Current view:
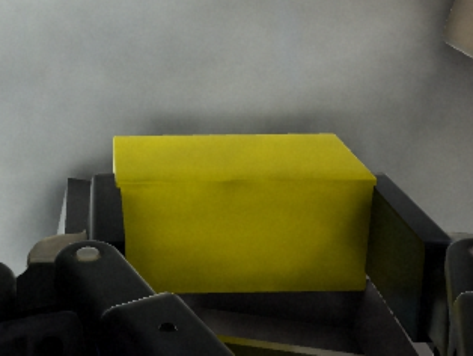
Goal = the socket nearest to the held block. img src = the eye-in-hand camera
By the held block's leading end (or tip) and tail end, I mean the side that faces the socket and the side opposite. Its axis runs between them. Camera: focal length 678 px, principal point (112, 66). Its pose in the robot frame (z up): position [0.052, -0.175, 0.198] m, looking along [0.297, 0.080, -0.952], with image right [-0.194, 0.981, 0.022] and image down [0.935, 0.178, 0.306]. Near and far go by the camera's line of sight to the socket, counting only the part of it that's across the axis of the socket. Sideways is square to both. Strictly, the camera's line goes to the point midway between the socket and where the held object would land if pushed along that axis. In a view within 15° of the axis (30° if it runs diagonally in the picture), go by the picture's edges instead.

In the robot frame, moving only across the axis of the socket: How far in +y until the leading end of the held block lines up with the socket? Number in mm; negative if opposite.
14
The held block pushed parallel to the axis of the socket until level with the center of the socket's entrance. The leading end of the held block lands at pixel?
(223, 284)
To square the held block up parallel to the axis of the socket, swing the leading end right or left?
left
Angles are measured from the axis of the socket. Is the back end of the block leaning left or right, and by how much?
Left, 11°
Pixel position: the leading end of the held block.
(229, 260)
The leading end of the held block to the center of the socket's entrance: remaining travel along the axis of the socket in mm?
7 mm
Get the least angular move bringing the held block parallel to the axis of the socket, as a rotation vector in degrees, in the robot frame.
[0, 3, -11]
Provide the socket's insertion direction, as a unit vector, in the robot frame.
[1.00, 0.00, 0.00]
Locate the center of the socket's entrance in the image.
(277, 300)
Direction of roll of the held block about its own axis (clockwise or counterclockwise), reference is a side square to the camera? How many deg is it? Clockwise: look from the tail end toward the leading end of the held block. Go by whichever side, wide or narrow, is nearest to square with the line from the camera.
counterclockwise, 12°
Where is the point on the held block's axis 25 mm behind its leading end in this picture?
(234, 170)
